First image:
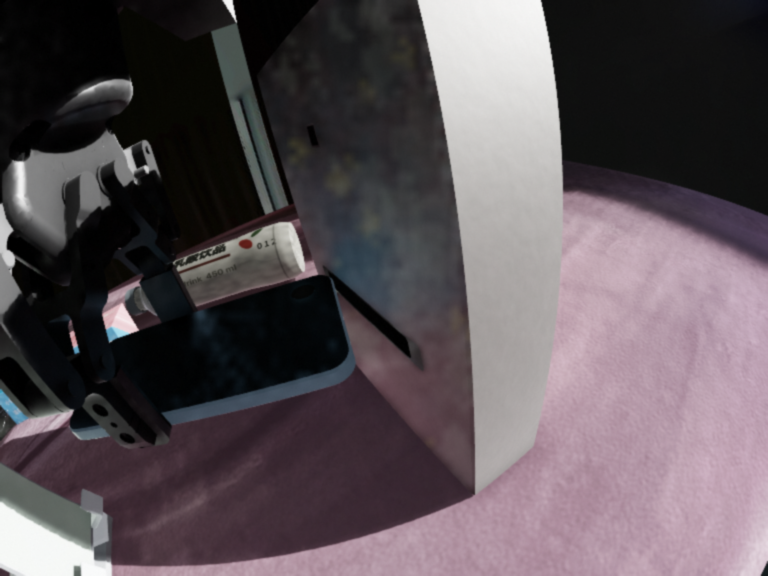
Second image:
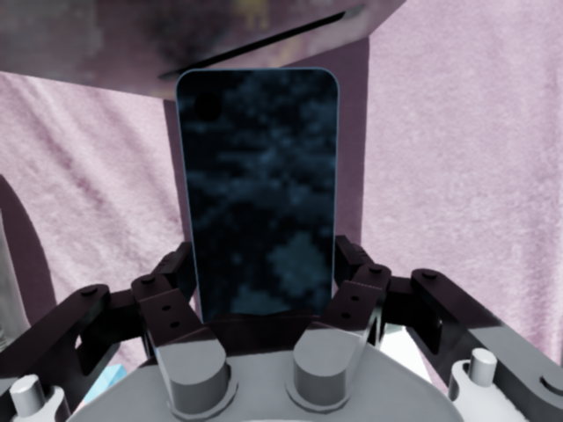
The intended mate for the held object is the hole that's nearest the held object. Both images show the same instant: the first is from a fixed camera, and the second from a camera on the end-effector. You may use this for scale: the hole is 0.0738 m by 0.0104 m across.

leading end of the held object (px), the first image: [342, 314]
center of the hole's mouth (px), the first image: [361, 307]
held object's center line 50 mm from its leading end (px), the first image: [237, 345]
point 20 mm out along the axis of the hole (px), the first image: [320, 327]
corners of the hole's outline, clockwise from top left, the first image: [327, 269], [406, 338], [411, 359], [333, 286]
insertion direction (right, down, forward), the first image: [0.84, -0.42, 0.34]
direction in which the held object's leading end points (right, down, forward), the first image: [0.95, -0.28, 0.13]
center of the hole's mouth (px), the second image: [258, 44]
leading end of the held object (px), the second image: [256, 69]
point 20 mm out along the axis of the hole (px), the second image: [273, 93]
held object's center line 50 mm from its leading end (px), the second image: [262, 182]
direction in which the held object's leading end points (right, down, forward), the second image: [-0.03, -0.96, -0.28]
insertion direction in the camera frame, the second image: [-0.30, -0.91, -0.29]
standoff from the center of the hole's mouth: 8 mm
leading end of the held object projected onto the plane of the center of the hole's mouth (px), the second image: [250, 48]
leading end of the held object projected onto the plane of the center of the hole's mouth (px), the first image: [358, 306]
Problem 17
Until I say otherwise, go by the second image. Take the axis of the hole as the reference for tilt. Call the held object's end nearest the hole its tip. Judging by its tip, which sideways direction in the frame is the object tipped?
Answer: Right
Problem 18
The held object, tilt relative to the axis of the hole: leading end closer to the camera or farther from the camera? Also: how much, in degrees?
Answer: farther, 2 degrees
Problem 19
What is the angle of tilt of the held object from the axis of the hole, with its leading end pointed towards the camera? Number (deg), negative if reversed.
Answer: -2
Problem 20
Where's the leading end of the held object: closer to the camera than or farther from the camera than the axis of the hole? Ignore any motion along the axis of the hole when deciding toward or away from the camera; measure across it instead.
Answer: farther
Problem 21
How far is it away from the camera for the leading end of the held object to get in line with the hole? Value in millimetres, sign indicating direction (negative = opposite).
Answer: -2
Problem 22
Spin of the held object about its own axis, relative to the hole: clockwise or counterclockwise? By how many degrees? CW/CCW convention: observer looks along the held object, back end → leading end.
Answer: clockwise, 3 degrees
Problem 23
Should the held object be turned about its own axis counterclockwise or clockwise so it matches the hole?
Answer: counterclockwise
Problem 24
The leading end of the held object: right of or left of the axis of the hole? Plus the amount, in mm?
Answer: left, 4 mm
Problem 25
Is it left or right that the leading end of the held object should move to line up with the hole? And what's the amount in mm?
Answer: right, 4 mm
